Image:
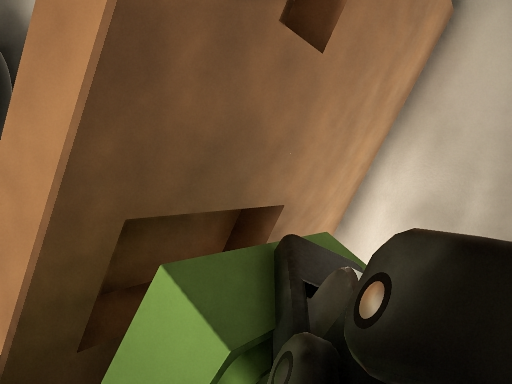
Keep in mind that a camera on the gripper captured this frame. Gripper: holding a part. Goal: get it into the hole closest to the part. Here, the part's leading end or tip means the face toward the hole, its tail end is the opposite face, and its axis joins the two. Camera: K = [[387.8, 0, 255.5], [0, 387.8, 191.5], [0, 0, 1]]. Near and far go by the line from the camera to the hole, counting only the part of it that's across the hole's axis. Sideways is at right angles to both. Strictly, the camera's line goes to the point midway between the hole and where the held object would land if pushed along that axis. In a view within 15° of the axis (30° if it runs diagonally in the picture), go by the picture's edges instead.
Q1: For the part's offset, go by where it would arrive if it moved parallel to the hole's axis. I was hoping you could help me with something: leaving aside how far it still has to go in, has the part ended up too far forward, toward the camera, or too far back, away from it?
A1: forward
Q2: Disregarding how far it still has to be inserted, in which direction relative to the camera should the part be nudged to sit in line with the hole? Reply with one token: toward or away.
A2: away
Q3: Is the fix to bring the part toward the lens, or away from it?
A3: Away from the lens, 2.4 mm.
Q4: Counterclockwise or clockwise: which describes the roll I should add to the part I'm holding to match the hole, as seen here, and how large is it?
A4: Clockwise, 2°.
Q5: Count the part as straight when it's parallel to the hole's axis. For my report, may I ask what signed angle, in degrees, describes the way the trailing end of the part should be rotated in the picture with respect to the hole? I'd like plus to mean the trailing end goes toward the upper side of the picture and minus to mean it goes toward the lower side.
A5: +8°
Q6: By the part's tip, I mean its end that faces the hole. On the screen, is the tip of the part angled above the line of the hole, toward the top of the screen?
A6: Yes
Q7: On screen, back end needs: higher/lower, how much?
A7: Higher, 8°
